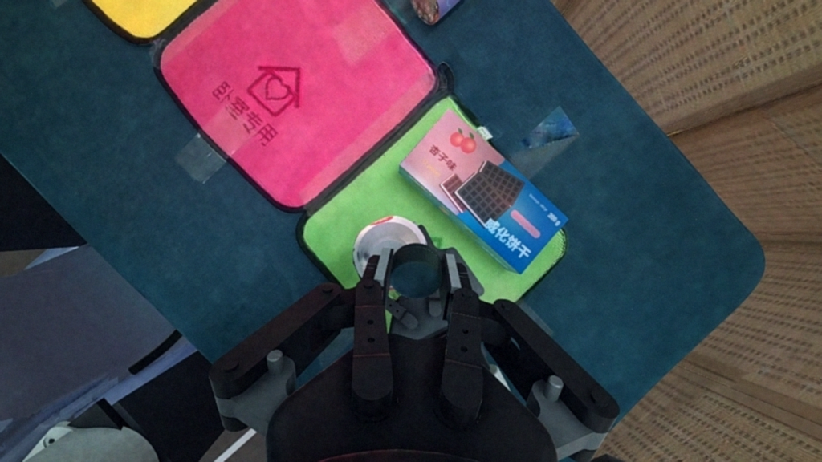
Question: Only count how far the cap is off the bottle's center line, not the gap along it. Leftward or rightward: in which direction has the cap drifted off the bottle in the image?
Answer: Rightward
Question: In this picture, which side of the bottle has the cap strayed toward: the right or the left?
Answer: It has strayed toward the right.
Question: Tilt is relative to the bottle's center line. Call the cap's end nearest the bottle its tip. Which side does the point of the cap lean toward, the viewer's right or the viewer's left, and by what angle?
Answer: The viewer's right, 6°
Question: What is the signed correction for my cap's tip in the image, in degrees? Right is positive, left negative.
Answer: -6°
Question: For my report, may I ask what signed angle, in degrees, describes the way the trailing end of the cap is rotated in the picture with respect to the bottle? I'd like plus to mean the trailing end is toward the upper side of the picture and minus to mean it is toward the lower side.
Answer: -32°
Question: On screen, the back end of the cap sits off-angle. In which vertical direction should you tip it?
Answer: Up
